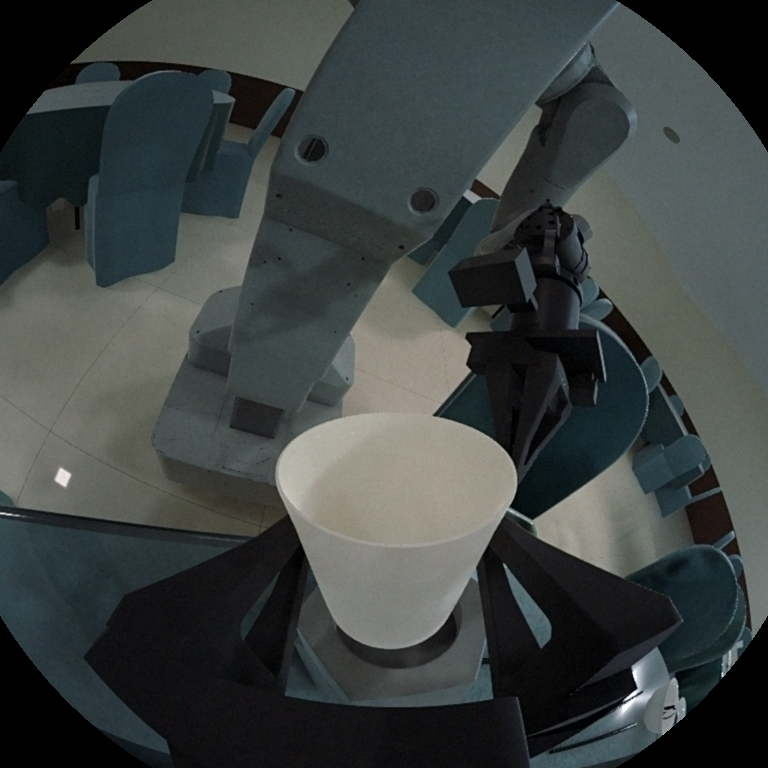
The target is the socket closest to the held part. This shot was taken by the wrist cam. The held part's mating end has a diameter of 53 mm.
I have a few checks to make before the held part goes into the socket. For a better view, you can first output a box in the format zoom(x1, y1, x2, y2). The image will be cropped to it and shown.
zoom(200, 340, 560, 700)
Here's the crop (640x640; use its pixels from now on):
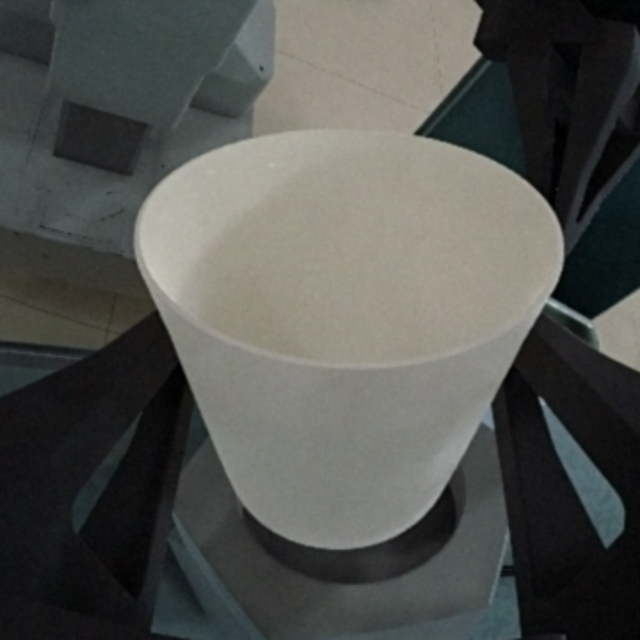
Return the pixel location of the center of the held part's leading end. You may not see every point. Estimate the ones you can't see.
x=337, y=461
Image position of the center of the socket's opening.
x=352, y=484
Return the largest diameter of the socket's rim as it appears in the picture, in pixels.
229 px
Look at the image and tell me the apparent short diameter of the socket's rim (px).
181 px
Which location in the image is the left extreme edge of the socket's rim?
x=238, y=474
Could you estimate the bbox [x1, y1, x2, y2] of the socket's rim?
[236, 402, 466, 584]
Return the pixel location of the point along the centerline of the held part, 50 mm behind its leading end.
x=345, y=312
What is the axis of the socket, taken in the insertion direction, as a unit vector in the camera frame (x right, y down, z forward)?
[-0.01, 0.95, 0.31]
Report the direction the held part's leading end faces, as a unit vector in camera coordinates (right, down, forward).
[-0.02, 0.95, 0.30]
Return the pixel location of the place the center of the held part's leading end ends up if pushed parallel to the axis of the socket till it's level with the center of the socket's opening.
x=336, y=492
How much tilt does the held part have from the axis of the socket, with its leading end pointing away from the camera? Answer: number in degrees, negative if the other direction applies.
0
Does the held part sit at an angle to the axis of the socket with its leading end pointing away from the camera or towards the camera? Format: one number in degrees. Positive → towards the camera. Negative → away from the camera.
0
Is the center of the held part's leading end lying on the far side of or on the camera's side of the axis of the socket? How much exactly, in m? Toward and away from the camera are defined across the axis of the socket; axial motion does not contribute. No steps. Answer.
camera's side, 0.0026 m
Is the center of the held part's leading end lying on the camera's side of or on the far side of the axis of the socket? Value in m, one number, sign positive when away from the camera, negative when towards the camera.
-0.0026
